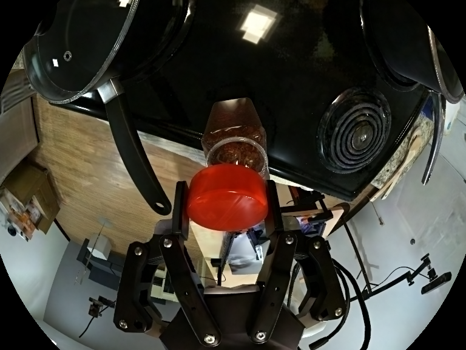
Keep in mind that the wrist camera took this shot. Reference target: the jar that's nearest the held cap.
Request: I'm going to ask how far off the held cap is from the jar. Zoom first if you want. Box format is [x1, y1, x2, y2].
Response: [150, 100, 320, 270]
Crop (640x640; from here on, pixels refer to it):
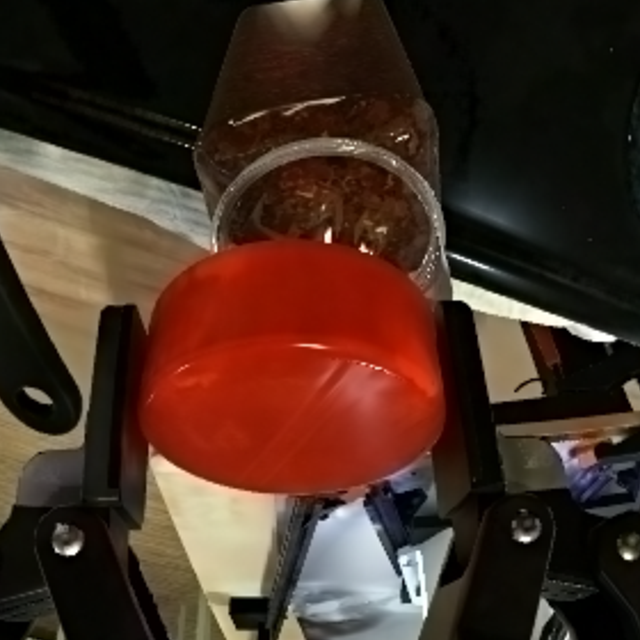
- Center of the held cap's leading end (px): (291, 340)
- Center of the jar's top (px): (330, 309)
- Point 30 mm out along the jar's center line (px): (336, 426)
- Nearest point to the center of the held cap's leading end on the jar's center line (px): (332, 333)
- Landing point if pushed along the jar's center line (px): (291, 316)

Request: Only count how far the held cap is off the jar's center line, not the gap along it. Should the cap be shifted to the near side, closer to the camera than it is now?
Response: Yes

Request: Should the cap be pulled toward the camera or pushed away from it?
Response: pulled

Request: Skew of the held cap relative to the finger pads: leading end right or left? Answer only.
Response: Right

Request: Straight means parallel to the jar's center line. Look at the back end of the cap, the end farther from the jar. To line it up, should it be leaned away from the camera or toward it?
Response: Toward it

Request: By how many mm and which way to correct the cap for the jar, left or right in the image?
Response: 8.0 mm right

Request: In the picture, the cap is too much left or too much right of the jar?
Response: Too much left
